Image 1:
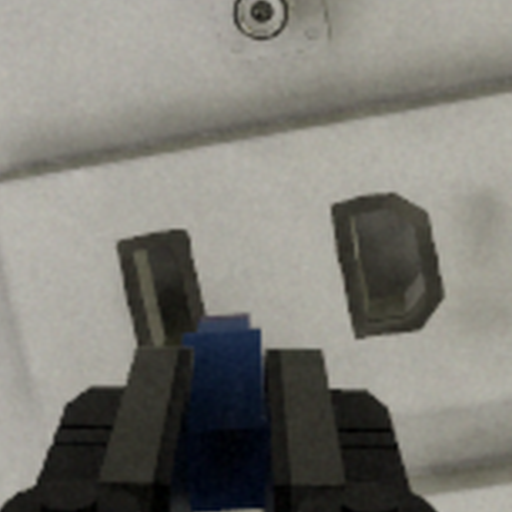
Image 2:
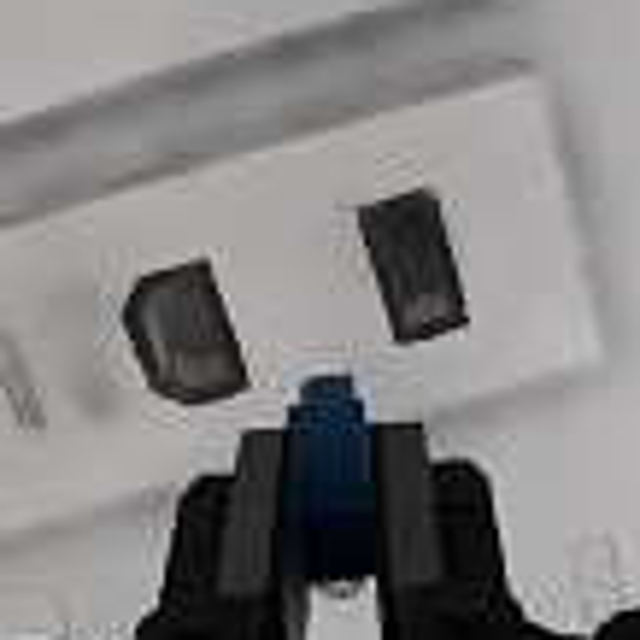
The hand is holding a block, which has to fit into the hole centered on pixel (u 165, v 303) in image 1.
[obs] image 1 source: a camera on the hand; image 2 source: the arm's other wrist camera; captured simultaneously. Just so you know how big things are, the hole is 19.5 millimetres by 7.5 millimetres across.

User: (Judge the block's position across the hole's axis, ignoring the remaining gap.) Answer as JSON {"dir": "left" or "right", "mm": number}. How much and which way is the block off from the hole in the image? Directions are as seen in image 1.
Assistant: {"dir": "right", "mm": 12.6}
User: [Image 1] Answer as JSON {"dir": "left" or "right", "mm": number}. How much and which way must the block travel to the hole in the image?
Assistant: {"dir": "left", "mm": 12.6}
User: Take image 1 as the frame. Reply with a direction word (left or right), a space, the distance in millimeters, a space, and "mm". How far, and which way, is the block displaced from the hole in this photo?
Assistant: right 12.6 mm
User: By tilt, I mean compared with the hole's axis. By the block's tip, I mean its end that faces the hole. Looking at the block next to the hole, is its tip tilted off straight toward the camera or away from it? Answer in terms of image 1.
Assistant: Its tip is tilted off away from the camera.
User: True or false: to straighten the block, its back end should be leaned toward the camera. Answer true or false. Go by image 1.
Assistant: false
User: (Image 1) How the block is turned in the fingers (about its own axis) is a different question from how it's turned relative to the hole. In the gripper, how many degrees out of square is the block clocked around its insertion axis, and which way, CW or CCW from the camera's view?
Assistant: 5.8° CCW
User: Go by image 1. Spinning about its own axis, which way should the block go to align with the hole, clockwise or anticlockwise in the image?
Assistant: It should go anticlockwise.
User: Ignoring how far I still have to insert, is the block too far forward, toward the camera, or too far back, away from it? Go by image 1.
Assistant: It's too far forward.
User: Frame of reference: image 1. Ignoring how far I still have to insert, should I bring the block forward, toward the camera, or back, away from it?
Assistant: I should bring it back.
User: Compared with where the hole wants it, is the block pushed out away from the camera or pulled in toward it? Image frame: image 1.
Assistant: Pulled in
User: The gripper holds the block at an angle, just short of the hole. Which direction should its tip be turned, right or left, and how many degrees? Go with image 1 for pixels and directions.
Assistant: Right, 4.1 degrees
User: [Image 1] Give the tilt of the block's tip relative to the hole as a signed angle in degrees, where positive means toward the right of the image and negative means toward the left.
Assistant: -4.1°
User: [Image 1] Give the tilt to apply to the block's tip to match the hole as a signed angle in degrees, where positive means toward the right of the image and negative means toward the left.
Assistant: +4.1°
